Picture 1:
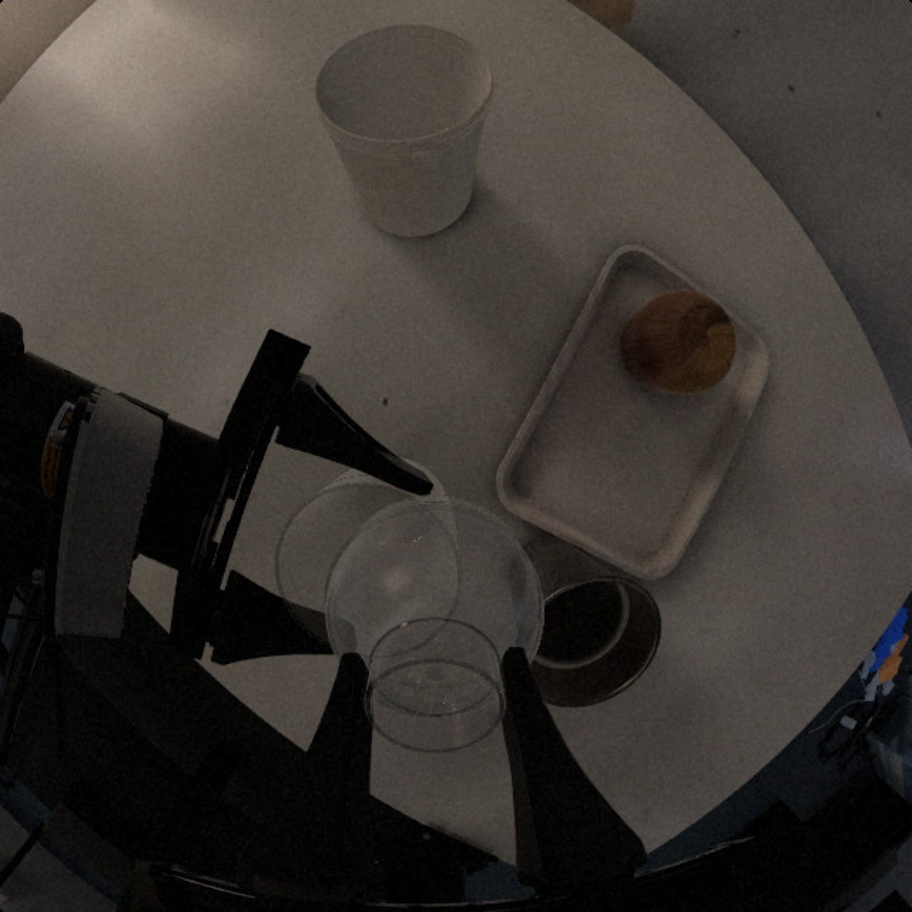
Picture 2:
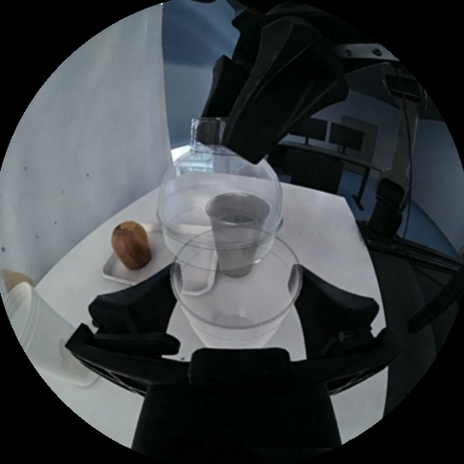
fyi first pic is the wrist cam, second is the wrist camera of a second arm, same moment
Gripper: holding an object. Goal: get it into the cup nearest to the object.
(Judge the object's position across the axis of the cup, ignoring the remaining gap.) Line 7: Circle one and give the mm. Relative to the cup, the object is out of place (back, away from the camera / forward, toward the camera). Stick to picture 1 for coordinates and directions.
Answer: Forward, toward the camera, 7.3 mm
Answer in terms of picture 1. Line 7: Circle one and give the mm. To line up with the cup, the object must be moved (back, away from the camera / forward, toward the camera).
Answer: Back, away from the camera, 7.3 mm
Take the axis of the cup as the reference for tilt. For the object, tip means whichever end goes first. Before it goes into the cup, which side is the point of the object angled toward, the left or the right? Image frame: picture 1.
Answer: It's angled toward the left.
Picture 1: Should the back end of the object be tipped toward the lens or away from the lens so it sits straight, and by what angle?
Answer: Toward the lens, 6°
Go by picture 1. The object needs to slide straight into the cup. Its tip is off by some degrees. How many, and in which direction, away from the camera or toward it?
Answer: 6 degrees, toward the camera.
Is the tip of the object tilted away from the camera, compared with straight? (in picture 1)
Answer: No
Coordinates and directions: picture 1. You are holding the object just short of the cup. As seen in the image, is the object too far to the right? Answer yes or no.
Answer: Yes
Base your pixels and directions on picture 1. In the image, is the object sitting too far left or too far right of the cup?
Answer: Right
